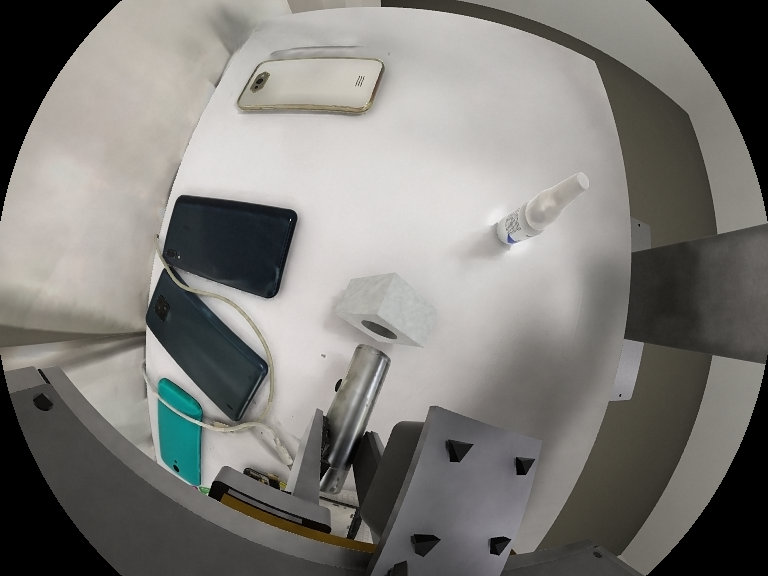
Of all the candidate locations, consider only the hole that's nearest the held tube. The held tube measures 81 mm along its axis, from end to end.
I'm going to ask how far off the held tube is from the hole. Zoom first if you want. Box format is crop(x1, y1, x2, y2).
crop(260, 300, 450, 490)
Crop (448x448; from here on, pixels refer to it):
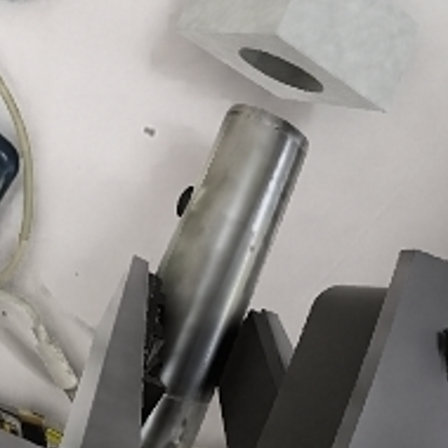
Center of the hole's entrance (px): [281, 71]
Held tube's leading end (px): [270, 128]
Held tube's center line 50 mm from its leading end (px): [186, 316]
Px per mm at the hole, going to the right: 4.0
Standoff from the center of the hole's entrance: 14.4 mm
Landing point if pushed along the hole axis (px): [292, 76]
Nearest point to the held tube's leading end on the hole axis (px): [259, 123]
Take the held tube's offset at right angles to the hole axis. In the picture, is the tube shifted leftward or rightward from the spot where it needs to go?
It's shifted rightward.
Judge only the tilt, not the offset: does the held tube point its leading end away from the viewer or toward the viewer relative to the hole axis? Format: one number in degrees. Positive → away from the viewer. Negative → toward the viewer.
10
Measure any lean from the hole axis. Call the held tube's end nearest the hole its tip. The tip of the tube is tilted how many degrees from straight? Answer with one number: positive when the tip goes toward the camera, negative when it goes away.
-10°
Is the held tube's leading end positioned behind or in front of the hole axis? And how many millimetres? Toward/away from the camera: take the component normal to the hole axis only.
Unclear from this view: probably between 5.0 mm in front and 5.0 mm behind. I'd look again from closer, or from another side.
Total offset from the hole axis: 3.0 mm
